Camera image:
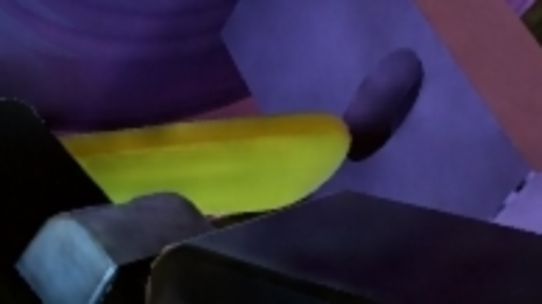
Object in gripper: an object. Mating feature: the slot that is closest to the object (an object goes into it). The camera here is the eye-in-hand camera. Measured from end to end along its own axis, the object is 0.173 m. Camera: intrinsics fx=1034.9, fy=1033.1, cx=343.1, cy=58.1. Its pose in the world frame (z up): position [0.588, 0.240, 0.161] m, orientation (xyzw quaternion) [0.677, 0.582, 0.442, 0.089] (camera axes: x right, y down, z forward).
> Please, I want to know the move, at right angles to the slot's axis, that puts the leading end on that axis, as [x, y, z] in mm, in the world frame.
[-7.4, 3.5, -5.3]
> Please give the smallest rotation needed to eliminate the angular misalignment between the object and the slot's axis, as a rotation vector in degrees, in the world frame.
[4, -2, 3]
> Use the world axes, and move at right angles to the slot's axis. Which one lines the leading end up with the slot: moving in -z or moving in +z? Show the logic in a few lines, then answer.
Move down in the image ≈ -9.6 mm, along [0.65, -0.31, 0.69]
Move away from the camera ≈ -1.8 mm, along [0.62, -0.30, -0.72]
z: -9.6 × 0.69 + -1.8 × -0.72 = -5.3 mm
Final answer: -z
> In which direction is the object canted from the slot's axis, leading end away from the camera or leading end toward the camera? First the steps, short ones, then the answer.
If it were straight, the object would be seen about 49° from end-on
It's seen about 44° from end-on
Its rear end leans 49 - 44 = 5° toward the camera, so its leading end points away from the camera
Final answer: away
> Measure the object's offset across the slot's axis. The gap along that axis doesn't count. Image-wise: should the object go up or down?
Up
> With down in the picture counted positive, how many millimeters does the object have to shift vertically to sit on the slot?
-9.6 mm
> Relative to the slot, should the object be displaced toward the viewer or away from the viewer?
Toward the viewer
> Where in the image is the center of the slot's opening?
(379, 105)
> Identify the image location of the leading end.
(335, 158)
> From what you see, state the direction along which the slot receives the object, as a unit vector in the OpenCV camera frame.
[0.75, 0.03, 0.66]
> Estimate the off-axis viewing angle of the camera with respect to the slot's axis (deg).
47
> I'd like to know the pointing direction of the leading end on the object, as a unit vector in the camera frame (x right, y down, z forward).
[0.68, 0.02, 0.73]
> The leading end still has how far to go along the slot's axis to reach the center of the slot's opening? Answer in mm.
9.7 mm
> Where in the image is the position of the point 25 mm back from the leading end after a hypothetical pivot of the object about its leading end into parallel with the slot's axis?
(221, 164)
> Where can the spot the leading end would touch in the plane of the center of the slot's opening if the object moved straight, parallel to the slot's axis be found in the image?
(374, 156)
